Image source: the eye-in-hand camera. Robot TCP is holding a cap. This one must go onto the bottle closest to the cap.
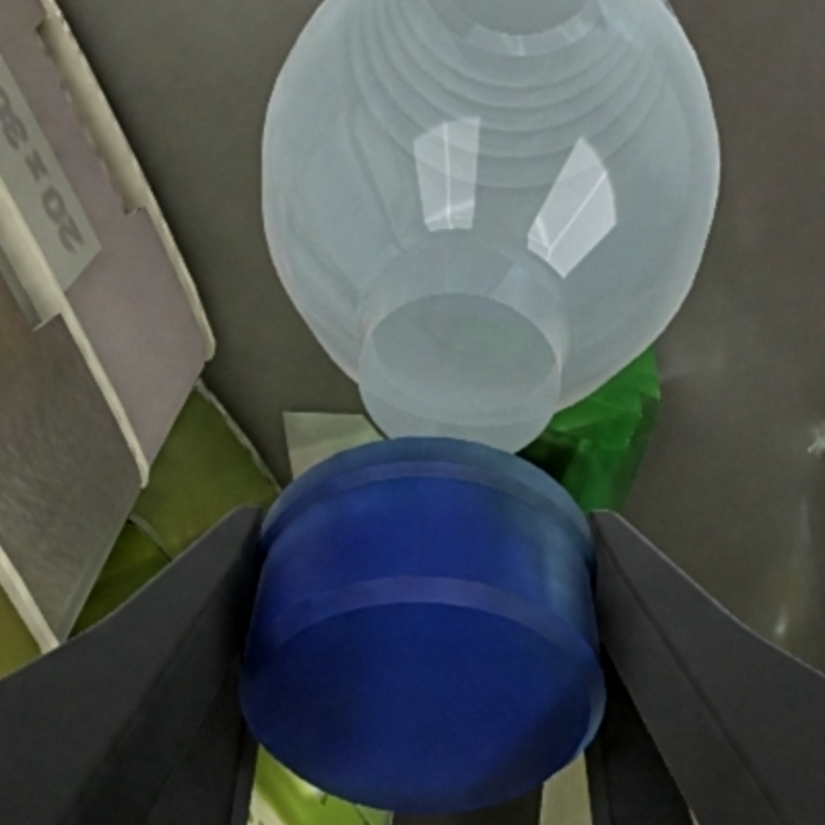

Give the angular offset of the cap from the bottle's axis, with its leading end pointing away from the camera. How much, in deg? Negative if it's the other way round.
1
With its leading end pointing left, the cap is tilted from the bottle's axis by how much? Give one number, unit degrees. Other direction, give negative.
5
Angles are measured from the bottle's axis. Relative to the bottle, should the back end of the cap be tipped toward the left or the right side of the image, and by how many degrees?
Toward the left side, 5 degrees
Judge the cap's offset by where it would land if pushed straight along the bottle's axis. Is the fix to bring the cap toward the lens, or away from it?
Toward the lens, 2.6 mm.
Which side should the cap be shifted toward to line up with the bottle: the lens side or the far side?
the lens side
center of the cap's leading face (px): (426, 573)
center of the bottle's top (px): (458, 383)
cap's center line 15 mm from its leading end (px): (422, 680)
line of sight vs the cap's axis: 43°
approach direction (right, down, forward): [0.11, -0.44, 0.89]
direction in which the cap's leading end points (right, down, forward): [0.03, -0.43, 0.90]
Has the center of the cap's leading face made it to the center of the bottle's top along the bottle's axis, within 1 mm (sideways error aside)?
no
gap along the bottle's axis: 32.8 mm
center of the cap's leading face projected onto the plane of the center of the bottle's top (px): (453, 399)
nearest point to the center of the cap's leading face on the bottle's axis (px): (432, 556)
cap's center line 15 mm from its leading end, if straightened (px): (408, 681)
